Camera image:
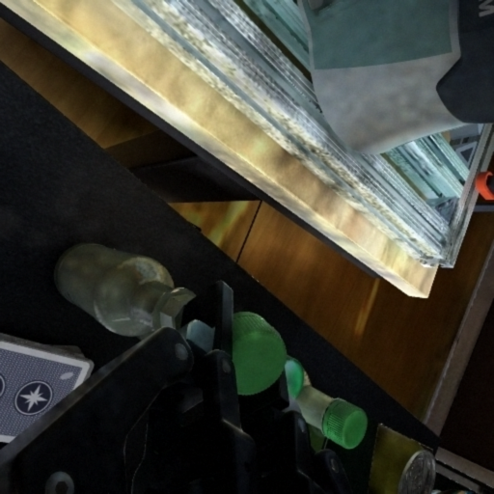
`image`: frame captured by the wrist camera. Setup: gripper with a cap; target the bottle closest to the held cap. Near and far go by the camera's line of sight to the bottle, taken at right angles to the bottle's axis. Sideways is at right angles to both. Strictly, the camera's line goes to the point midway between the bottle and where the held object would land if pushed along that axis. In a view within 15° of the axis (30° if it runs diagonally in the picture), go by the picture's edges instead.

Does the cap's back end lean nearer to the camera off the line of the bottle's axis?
yes
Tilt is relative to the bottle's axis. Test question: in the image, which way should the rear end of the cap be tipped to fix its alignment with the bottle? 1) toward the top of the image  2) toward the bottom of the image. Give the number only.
1
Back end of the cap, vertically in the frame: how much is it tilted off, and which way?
16°, down
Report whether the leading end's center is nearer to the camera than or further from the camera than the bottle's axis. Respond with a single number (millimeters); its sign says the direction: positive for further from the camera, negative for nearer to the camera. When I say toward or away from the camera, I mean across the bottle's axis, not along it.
-0.1
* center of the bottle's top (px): (191, 321)
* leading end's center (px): (239, 343)
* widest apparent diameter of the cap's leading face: 69 px
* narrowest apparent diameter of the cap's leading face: 56 px
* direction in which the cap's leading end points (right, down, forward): [-0.37, -0.28, 0.89]
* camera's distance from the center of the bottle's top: 19.5 cm
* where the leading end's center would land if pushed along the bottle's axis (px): (191, 321)
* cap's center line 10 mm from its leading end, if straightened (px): (255, 350)
